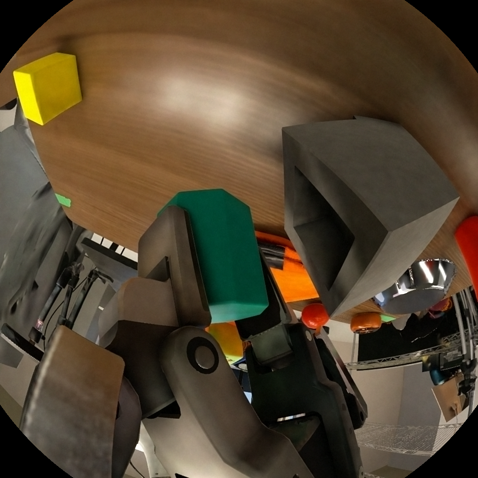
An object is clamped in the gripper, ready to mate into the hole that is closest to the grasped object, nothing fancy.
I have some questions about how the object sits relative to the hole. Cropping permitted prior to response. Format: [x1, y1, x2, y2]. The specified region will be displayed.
[130, 100, 410, 380]
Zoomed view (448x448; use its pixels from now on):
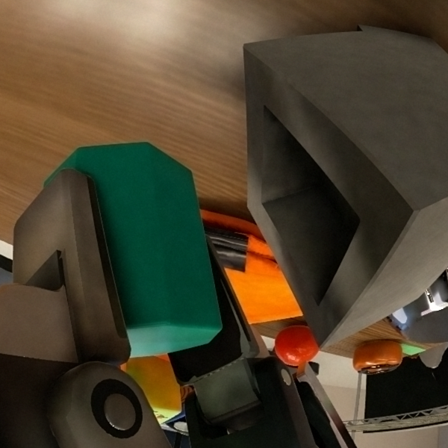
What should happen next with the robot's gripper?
Tilt the object's back end 12° down in the image and 6° away from the camera, pivoting on its leading end. Turn it 10° counterclockwise, as seen from its back end. Move the object 4 mm up in the image. Then guide it straight in.
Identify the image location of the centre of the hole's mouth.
(296, 208)
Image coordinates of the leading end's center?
(201, 254)
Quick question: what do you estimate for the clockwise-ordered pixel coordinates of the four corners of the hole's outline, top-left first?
(263, 103), (361, 220), (318, 307), (260, 202)
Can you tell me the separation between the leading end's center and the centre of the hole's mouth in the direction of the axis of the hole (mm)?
27 mm
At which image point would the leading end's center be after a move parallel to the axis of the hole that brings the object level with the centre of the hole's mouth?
(300, 221)
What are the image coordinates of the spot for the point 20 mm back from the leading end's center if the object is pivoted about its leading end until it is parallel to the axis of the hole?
(121, 279)
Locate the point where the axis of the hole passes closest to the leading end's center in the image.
(197, 240)
